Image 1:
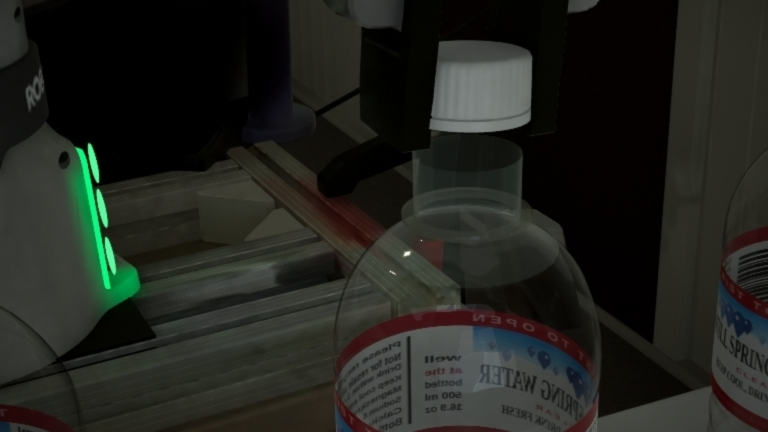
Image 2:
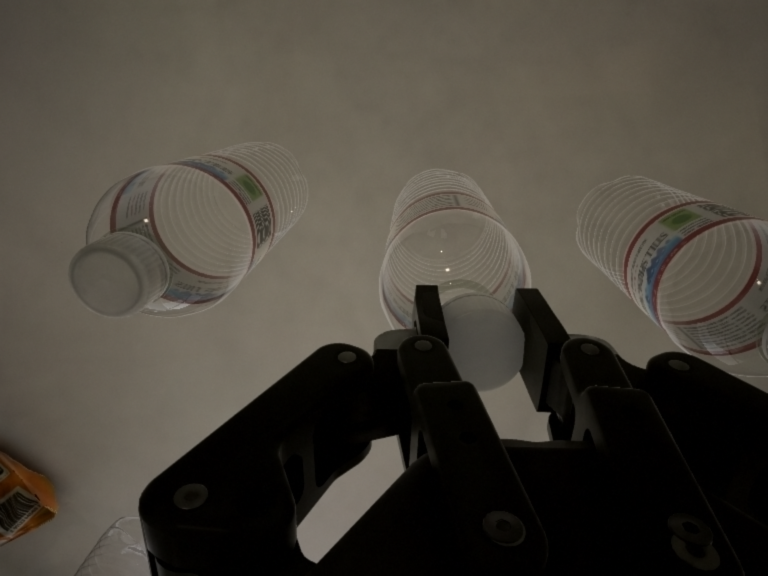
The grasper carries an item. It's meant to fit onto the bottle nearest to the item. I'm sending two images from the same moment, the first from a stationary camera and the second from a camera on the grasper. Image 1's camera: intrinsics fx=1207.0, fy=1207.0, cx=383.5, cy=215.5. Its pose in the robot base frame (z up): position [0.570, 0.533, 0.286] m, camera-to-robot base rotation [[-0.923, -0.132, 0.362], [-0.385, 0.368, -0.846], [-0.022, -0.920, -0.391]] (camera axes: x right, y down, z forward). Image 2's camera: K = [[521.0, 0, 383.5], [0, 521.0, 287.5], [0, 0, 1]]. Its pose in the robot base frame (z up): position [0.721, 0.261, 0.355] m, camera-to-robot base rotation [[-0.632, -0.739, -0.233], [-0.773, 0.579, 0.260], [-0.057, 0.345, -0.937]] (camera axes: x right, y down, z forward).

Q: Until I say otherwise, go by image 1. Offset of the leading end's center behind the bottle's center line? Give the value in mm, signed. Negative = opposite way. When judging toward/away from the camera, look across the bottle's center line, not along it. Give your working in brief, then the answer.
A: Image 1: leading end at (466,116), bottle at (466,210)
Image 2: leading end at (472,333), bottle at (459,319)
Let g be the gap along the axis, d the offset away from image 1's camera, and s the offset to the right in image 1
s ≈ -0.1 mm
In image 1 it looks 20.7 mm out along the axis: 0.92 g + 0.39 d = 20.7
In image 2 it looks 5.3 mm out along the axis: 0.41 g - 0.65 d + 0.64 s = 5.3
Solving: g = 20.5 mm, d = 4.7 mm
Final answer: 4.7

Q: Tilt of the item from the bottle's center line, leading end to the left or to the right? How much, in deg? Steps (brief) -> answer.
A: Leading end at (466,116)
10 mm back along its center line: (467,72)
If it were straight, that would be at (467,73)
The difference has a component of 0.9 px to the right
At about 4.58 px/mm, that's 0.9 / 4.58 = 0.2 mm
Its tail end leans asin(0.2 / 10) = 1° that way, so its leading end points to the left
Final answer: left, 1°

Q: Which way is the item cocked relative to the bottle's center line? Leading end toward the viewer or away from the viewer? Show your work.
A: Leading end at (466,116)
10 mm back along its center line: (467,72)
If it were straight, that would be at (467,73)
The difference has a component of 1.1 px away from the viewer
At about 1.29 px/mm, that's 1.1 / 1.29 = 0.9 mm
Its tail end leans asin(0.9 / 10) = 5° that way, so its leading end points toward the viewer
Final answer: toward

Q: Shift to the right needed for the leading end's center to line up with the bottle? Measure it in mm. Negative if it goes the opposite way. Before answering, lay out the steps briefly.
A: Leading end at (466,116), bottle at (466,210)
Gap along the axis ≈ 20.5 mm
Pushed straight on, it lands at (466,202)
Its miss has a component of 0.4 px to the left
Scale that way ≈ 4.42 px/mm
Offset = 0.4 / 4.42 = 0.1 mm
Final answer: 0.1
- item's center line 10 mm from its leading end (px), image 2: (478,345)
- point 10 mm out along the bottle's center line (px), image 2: (462,330)
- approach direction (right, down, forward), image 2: [0.06, -0.34, 0.94]
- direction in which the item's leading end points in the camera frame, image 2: [0.00, -0.29, 0.96]
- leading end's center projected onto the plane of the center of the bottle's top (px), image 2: (466,309)

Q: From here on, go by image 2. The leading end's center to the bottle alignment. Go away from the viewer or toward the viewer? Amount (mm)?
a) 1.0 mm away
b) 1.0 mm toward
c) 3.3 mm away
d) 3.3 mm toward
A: c

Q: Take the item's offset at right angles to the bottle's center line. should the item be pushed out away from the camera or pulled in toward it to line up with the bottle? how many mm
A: pushed out away from the camera, 3.3 mm

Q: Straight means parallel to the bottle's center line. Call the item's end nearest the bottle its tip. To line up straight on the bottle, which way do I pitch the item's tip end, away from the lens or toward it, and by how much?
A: Toward the lens, 2°
